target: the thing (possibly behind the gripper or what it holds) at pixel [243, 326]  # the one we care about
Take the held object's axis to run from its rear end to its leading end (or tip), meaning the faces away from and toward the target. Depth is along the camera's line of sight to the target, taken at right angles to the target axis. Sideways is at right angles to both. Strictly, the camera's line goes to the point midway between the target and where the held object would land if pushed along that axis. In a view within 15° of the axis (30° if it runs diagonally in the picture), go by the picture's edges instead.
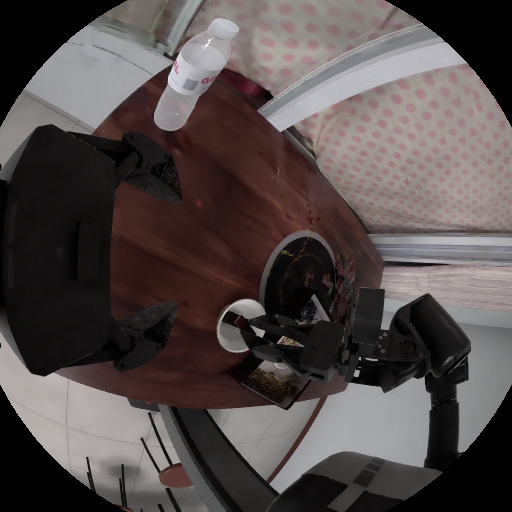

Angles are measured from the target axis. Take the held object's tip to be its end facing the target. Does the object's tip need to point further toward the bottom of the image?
No
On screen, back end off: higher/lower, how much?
Higher, 16°
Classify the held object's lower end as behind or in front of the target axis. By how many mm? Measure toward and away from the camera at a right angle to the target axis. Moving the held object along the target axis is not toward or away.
Can't tell exactly from this view: somewhere between 10 mm in front and 1 mm behind. A closer look or another angle would help.
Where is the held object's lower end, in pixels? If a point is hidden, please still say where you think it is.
[245, 328]
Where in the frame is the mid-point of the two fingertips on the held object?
[244, 327]
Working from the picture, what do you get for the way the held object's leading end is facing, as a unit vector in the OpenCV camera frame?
[-0.65, 0.22, 0.73]
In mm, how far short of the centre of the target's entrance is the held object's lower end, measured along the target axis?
Unclear at this size: roughly 0 to 35 mm. A closer look would settle it.
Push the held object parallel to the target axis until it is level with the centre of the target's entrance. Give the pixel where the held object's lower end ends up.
[242, 327]
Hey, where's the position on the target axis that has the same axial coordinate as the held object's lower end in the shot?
[245, 328]
